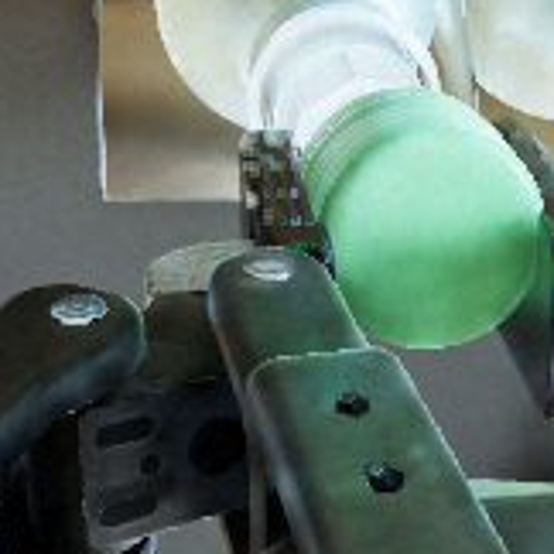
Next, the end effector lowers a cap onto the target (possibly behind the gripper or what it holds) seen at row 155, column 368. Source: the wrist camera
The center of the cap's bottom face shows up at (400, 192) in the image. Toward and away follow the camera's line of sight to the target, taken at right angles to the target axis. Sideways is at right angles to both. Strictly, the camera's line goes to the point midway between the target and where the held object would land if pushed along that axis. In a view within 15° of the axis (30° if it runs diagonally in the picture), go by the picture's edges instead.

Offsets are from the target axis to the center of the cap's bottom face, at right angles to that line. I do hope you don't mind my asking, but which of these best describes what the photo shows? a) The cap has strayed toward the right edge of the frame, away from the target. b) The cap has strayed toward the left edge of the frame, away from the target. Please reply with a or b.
a

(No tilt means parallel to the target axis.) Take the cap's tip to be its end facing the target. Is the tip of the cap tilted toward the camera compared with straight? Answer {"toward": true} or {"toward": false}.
{"toward": false}

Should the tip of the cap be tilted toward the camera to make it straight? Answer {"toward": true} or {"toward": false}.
{"toward": true}

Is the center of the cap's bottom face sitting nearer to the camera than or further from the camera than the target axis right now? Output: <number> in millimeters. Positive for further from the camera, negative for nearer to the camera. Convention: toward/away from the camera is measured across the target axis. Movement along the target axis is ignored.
3.2

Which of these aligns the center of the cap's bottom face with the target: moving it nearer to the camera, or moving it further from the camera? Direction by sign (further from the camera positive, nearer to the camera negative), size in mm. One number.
-3.2
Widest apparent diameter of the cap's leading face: 219 px
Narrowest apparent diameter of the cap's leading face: 206 px
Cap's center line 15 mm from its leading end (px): (428, 234)
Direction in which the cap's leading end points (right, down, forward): [-0.06, -0.19, 0.98]
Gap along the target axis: 6.2 mm
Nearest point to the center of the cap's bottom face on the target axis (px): (378, 176)
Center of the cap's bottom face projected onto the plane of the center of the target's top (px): (390, 172)
